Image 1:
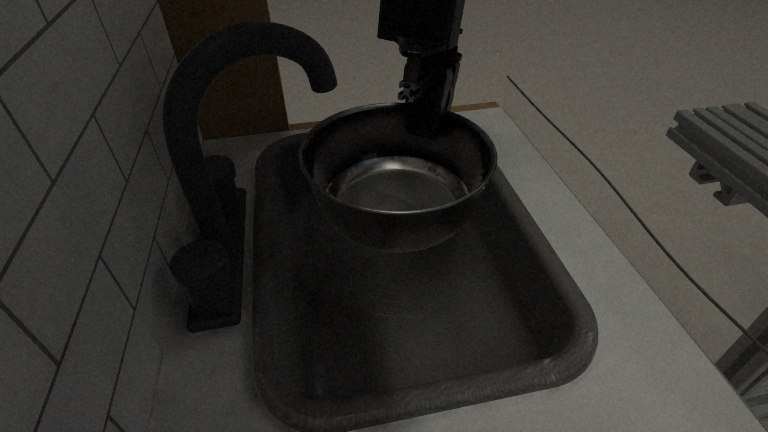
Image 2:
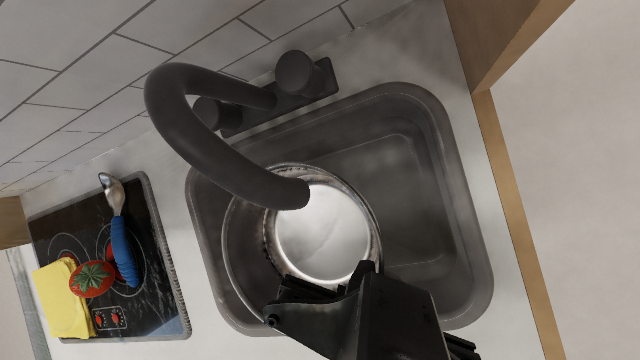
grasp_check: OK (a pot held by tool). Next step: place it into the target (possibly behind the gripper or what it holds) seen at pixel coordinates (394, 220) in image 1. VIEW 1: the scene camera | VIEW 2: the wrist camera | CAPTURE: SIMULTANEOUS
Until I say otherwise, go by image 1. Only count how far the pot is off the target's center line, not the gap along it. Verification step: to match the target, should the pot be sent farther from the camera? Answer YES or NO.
NO

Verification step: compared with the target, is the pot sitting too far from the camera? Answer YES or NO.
YES

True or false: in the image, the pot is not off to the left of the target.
True
